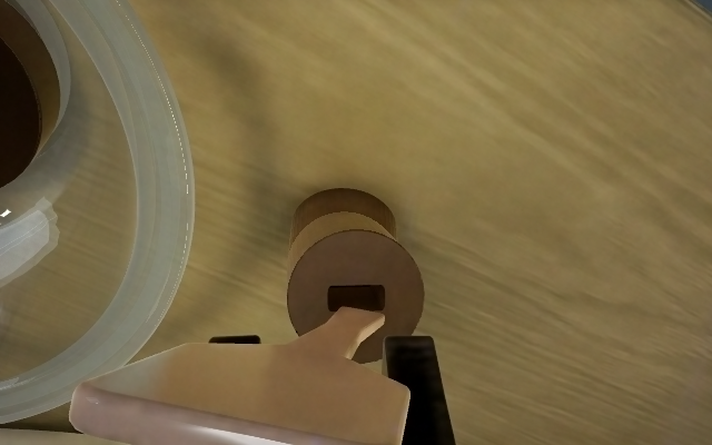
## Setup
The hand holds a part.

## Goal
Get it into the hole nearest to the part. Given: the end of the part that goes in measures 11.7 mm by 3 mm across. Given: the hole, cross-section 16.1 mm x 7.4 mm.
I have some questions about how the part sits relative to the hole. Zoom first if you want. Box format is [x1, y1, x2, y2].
[270, 250, 430, 410]
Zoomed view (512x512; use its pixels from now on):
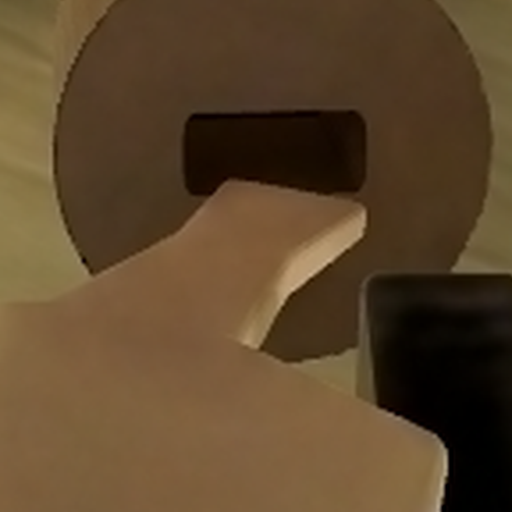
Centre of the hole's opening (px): [275, 153]
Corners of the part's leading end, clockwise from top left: [232, 177], [363, 202], [357, 239], [225, 213]
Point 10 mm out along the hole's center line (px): [286, 179]
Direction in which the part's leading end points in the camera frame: [0.07, 0.07, 1.00]

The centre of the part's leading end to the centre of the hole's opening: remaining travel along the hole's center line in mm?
Hard to tell from nearly end-on: probably 0 to 22 mm. A look from the side would settle it.
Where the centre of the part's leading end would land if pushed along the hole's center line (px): [275, 161]
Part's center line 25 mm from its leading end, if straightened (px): [329, 294]

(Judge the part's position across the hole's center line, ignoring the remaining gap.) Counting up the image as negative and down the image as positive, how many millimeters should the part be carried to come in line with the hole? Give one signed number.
-0.7 mm

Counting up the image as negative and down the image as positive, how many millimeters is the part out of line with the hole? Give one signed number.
+0.7 mm

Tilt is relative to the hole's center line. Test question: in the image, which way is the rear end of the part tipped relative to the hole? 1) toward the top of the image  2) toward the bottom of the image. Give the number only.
1

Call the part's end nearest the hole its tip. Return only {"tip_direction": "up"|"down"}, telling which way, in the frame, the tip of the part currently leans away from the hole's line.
{"tip_direction": "down"}

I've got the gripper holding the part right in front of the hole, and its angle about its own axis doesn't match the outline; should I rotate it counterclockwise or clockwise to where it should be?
Rotate it 10.5° counterclockwise.

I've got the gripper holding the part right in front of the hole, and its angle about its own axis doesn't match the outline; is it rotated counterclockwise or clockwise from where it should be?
It's rotated 10.5° clockwise from where it should be.
